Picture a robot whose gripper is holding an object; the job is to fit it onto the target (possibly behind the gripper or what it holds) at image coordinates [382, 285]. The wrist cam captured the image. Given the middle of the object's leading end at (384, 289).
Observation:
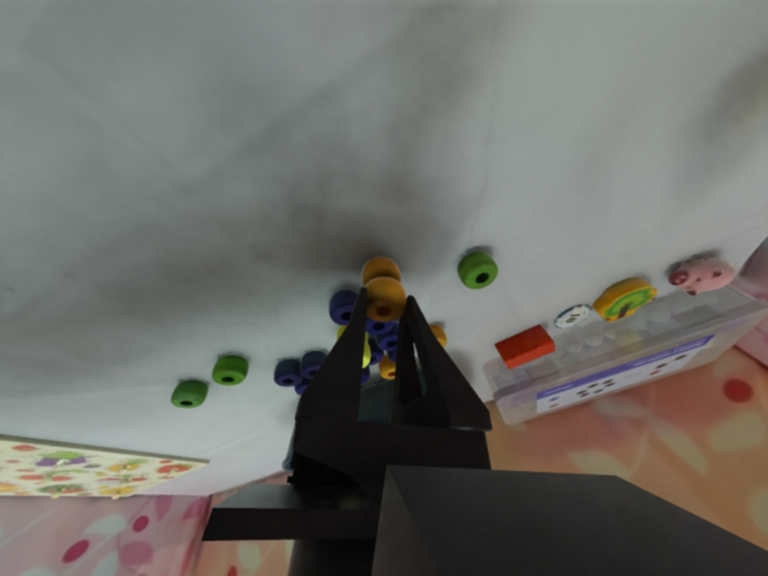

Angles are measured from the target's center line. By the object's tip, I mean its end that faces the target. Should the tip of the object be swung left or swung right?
It should be swung left.
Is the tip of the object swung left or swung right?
It's swung right.
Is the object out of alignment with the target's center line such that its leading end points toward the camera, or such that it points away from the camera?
Toward
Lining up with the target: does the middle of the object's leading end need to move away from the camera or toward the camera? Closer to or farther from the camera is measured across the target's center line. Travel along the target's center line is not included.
Away
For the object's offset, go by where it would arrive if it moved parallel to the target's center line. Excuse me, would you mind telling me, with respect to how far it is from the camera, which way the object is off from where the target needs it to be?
Too near the camera
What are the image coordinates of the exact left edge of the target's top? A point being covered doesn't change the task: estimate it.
(365, 289)
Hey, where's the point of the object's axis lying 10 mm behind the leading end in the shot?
(383, 300)
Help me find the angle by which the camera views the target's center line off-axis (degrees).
43 deg
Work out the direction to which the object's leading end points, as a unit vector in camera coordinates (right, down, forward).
[0.01, -0.75, 0.66]
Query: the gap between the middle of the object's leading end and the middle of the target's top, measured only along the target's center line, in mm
8 mm
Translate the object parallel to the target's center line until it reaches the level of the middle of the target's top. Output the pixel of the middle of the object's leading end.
(382, 280)
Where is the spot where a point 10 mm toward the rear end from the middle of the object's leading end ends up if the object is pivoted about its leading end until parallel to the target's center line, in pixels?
(386, 299)
